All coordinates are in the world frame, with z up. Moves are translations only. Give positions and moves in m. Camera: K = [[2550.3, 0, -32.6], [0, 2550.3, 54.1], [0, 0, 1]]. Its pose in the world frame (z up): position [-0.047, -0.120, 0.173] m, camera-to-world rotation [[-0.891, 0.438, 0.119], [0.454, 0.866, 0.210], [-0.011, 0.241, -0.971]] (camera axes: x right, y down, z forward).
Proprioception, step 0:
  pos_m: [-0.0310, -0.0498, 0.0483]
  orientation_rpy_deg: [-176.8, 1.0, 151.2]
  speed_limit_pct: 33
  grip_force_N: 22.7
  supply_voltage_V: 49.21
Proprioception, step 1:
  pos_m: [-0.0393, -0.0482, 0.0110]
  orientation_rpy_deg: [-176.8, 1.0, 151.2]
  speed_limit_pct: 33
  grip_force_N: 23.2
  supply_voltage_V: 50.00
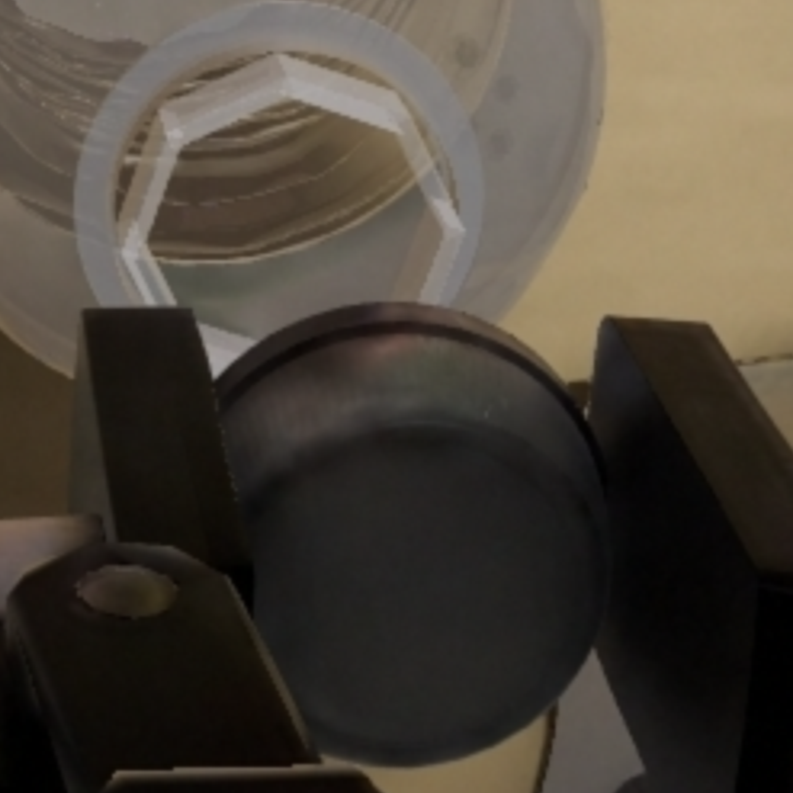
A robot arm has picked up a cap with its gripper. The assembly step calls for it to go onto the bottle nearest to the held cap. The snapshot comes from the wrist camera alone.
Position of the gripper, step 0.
[-0.0310, -0.0498, 0.0483]
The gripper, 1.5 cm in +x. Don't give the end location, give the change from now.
[0.0150, 0.0000, 0.0000]
